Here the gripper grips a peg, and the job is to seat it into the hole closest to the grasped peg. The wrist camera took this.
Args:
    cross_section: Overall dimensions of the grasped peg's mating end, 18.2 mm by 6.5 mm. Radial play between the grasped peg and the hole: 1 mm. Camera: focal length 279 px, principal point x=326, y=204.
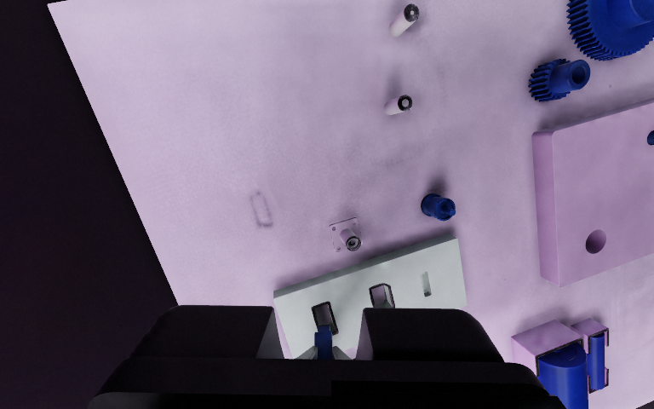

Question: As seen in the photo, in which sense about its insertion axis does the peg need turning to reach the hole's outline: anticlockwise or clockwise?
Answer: anticlockwise
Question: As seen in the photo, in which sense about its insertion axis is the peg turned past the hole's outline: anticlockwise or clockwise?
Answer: clockwise
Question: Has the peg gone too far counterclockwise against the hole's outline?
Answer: No
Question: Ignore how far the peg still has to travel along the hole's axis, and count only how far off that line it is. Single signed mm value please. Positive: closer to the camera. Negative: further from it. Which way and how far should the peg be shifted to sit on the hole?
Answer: 8.5
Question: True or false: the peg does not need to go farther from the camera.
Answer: True
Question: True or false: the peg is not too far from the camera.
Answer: False
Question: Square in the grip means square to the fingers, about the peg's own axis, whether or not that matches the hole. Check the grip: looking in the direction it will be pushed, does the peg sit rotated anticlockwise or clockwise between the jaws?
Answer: It sits rotated anticlockwise between the jaws.
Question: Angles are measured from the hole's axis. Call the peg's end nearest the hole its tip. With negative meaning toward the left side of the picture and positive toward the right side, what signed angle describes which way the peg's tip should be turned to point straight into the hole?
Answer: -10°
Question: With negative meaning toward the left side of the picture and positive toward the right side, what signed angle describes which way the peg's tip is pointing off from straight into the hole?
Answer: +10°
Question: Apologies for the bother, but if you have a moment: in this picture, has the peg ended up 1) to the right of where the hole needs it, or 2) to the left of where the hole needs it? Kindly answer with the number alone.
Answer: 2
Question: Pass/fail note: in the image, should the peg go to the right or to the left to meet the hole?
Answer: To the right
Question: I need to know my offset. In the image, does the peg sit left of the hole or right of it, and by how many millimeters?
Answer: Left of it, 2.7 mm
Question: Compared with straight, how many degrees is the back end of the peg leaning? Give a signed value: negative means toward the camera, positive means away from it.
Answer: -8°
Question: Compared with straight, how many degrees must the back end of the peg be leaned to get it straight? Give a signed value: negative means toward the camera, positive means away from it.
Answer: +8°
